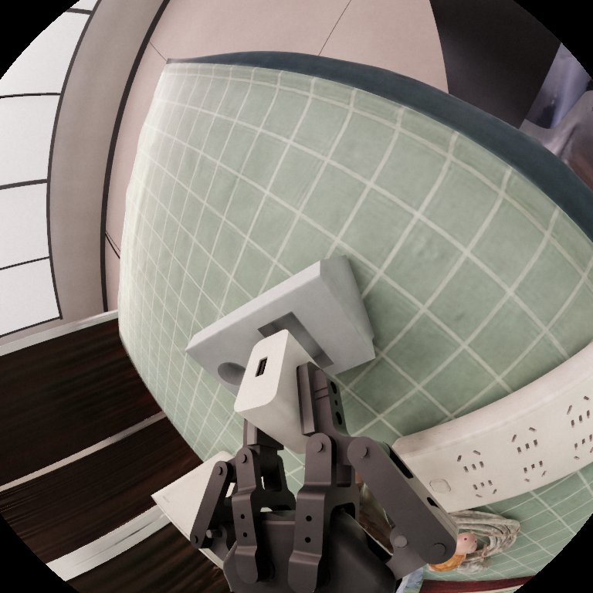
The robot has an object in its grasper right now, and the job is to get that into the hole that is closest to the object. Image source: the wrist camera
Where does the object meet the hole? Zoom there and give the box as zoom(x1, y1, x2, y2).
zoom(190, 310, 420, 540)
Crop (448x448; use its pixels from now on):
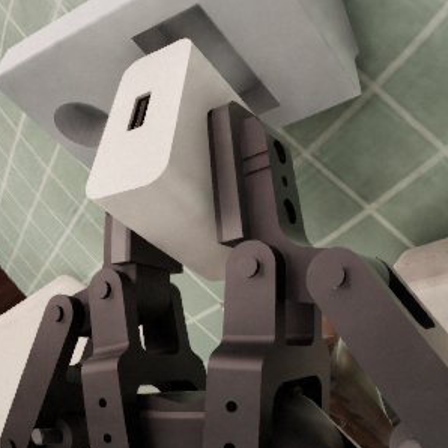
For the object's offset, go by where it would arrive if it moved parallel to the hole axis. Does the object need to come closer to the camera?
Yes.
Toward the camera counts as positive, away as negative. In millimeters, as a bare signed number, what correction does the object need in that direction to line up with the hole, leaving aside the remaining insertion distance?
3
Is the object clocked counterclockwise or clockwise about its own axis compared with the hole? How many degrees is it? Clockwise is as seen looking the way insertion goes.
0 degrees
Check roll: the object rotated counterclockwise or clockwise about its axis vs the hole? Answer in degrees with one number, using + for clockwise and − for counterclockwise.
0
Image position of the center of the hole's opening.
(208, 74)
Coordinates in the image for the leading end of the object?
(205, 101)
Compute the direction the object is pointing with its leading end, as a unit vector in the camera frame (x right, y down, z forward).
[0.10, -0.51, 0.85]
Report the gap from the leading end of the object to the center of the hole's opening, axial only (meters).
0.010 m
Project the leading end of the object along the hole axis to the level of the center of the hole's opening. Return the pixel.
(208, 81)
